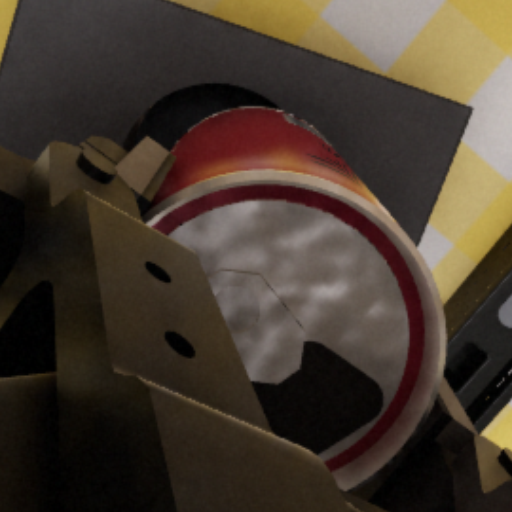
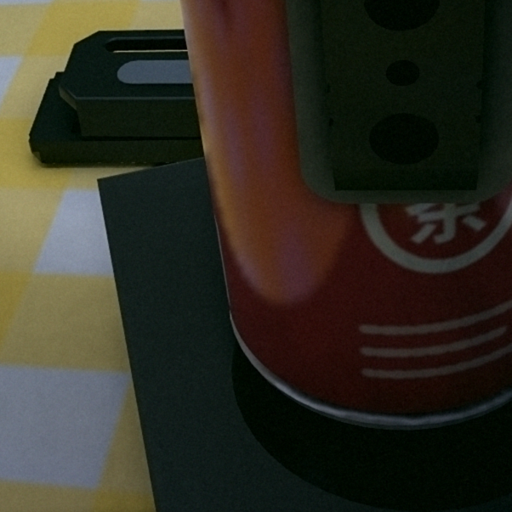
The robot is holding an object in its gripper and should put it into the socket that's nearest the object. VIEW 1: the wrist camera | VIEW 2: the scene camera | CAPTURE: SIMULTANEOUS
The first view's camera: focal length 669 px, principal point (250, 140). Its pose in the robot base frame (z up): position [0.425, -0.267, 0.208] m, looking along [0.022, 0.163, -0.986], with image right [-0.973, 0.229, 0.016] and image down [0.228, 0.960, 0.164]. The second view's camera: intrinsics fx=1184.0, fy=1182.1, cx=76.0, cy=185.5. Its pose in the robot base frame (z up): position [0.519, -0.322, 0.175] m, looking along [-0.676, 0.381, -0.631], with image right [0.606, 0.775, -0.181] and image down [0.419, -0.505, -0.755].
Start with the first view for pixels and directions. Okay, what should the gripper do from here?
Move the object 10 mm left and 5 mm up in the image. Then push it straight in.
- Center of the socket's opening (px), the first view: (214, 180)
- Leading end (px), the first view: (252, 201)
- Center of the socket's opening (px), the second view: (405, 362)
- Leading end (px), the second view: (394, 302)
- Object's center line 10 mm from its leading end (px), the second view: (392, 256)
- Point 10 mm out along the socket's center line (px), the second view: (404, 316)
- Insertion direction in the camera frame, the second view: [0.18, 0.75, 0.63]
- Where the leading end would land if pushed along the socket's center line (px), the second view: (394, 307)
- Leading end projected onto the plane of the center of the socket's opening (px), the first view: (252, 200)
